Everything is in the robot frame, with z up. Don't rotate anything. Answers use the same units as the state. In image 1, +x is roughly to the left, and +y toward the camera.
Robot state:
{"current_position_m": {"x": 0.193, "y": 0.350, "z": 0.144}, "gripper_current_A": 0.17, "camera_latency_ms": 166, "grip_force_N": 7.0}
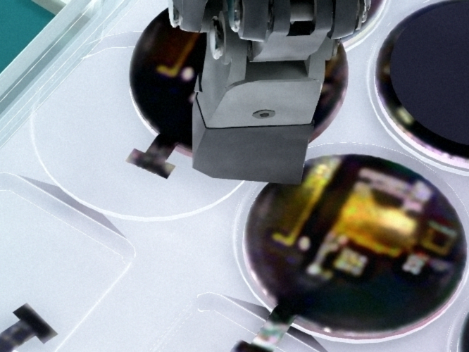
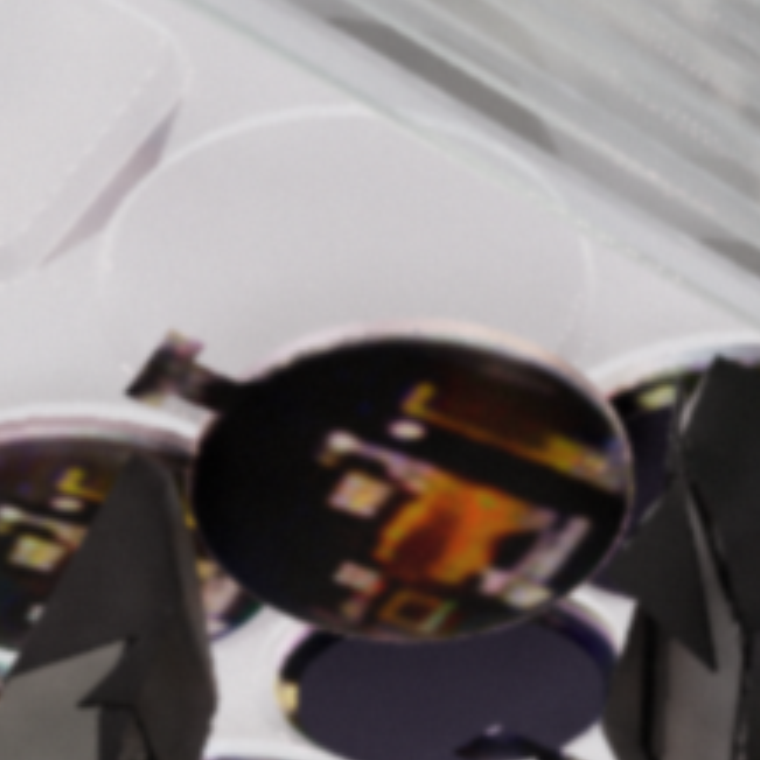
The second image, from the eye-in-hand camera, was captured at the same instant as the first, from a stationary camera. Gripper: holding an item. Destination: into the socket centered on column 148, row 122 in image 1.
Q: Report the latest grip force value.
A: 7.0 N
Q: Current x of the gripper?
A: 0.193 m
